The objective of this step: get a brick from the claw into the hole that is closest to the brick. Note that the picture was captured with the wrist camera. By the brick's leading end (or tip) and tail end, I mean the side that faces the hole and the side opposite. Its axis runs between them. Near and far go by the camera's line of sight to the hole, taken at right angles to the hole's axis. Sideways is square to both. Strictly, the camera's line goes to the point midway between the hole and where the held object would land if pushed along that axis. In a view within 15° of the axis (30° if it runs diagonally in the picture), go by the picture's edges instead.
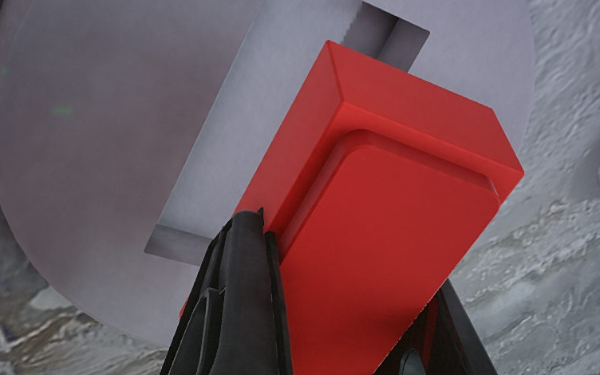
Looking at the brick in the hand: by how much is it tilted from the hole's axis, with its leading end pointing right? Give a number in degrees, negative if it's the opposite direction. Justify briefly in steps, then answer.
Leading end at (323, 219)
20 mm back along its center line: (336, 292)
If it were straight, that would be at (360, 284)
The difference has a component of 24.6 px left
At about 6.03 px/mm, that's 24.6 / 6.03 = 4.1 mm
Its tail end leans asin(4.1 / 20) = 12° that way, so its leading end points right
Answer: +12

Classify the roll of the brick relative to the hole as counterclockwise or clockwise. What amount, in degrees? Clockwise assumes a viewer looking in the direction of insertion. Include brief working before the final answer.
Across its leading end, its midline runs from (244, 192) to (397, 244)
Matched to the hole, that would run from (245, 189) to (395, 247)
So it's rolled about 3° counterclockwise
Answer: counterclockwise, 3°

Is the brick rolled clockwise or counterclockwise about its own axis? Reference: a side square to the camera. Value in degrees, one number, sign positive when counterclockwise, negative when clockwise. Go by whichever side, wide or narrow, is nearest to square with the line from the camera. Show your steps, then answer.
Across its leading end, its midline runs from (244, 192) to (397, 244)
Square to the camera, that would run from (238, 234) to (409, 203)
So it's rolled about 35° clockwise
Answer: -35

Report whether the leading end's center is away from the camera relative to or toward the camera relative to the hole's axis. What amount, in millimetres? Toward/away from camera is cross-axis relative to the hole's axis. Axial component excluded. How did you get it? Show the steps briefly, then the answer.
Leading end at (323, 219), hole at (282, 145)
Gap along the axis ≈ 31.4 mm
Pushed straight in, it lands at (279, 139)
Its miss has a component of 6.7 px toward the camera
Scale that way ≈ 3.99 px/mm
Offset = 6.7 / 3.99 = 1.7 mm
Answer: toward, 1.7 mm
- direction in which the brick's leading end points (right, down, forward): [-0.07, -0.64, 0.76]
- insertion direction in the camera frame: [-0.27, -0.57, 0.78]
